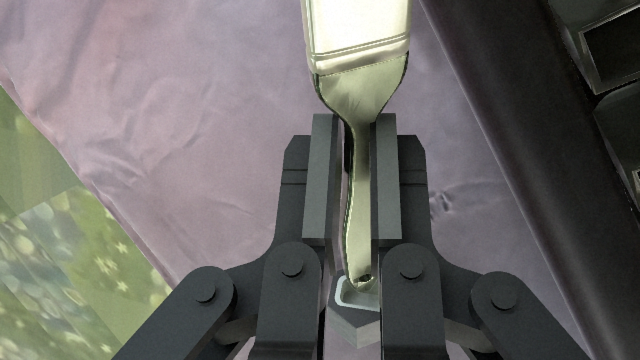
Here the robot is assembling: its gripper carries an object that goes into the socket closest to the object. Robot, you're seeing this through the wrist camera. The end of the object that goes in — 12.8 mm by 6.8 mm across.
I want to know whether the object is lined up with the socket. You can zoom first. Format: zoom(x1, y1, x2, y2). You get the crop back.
zoom(310, 190, 440, 320)
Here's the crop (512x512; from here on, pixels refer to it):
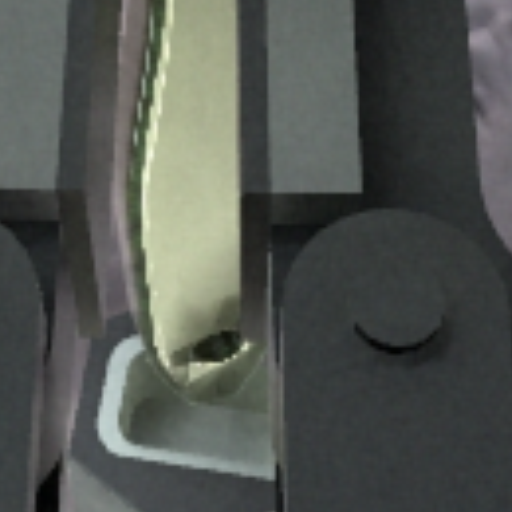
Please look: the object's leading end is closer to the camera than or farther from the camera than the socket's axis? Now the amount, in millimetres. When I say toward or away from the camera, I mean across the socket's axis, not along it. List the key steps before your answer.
Leading end at (206, 376), socket at (205, 406)
Gap along the axis ≈ 2.5 mm
Pushed straight in, it lands at (207, 386)
Its miss has a component of 19.1 px farther from the camera
Scale that way ≈ 9.74 px/mm
Offset = 19.1 / 9.74 = 2.0 mm
So: 2.0 mm farther
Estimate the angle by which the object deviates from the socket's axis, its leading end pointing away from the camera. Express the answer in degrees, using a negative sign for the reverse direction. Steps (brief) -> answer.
If it were straight, the object would be seen about 24° from end-on
It's seen about 29° from end-on
Its rear end leans 29 - 24 = 5° farther from the camera, so its leading end points closer to the camera
So: -5
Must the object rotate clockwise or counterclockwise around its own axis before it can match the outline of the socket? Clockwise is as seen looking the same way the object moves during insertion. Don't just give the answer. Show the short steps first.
Across its leading end, its midline runs from (174, 386) to (239, 366)
Matched to the socket, that would run from (173, 371) to (240, 381)
So it's rolled about 28° counterclockwise
So: Clockwise
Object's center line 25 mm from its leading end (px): (203, 234)
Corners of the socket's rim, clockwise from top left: (131, 345), (296, 370), (282, 469), (113, 442)
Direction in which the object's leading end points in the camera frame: [0.07, 0.64, 0.77]
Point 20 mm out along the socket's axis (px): (204, 314)
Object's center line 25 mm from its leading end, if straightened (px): (205, 255)
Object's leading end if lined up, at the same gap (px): (205, 395)
